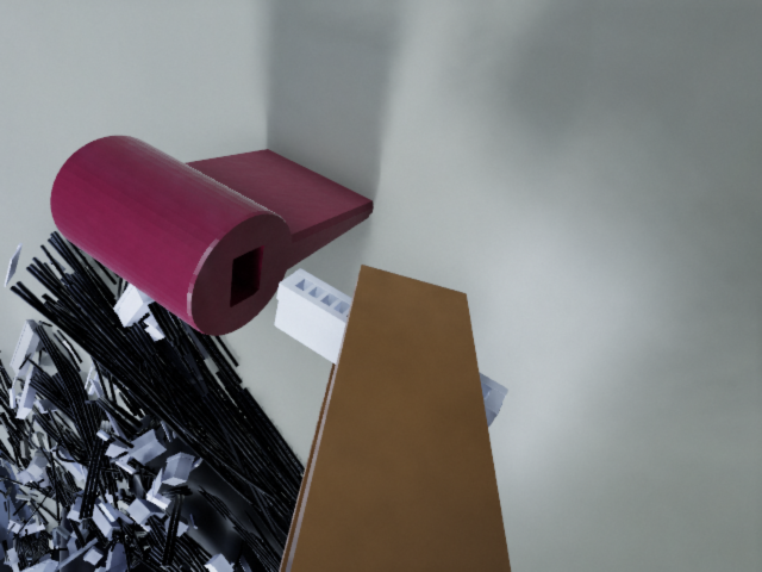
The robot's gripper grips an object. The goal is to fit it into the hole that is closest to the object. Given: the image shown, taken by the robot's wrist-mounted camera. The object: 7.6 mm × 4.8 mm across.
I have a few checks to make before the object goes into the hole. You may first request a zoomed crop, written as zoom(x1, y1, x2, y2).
zoom(130, 140, 360, 370)
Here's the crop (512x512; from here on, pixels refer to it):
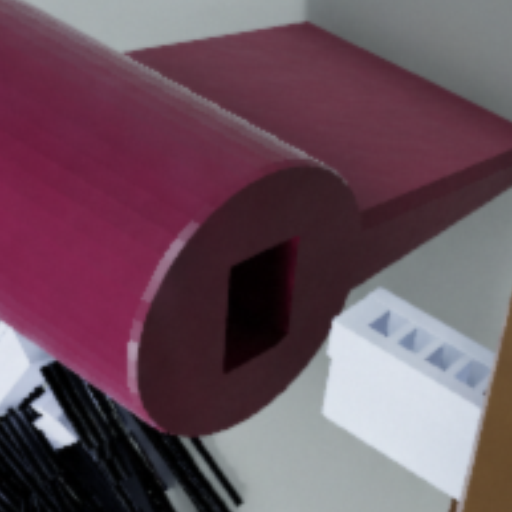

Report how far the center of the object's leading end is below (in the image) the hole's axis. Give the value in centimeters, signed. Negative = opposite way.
-0.1

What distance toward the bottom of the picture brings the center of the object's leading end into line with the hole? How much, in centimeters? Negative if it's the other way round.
+0.1

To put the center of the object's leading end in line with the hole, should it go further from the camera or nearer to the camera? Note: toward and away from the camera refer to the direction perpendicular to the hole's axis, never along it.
further

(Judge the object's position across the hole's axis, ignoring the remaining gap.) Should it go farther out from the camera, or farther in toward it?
Farther out from the camera, 5 mm.

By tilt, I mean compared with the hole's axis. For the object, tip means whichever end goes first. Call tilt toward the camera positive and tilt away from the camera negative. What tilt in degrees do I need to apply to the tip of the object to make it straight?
-3°

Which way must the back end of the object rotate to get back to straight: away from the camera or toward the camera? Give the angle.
Toward the camera, 3°
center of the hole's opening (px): (261, 305)
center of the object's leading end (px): (347, 348)
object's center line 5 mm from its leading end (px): (412, 388)
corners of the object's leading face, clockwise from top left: (330, 317), (380, 284), (362, 376), (314, 412)
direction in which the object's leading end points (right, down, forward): [-0.84, -0.47, 0.25]
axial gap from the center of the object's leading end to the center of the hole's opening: 1.0 cm
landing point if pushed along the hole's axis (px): (230, 276)
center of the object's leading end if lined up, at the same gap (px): (371, 373)
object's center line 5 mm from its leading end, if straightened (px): (411, 388)
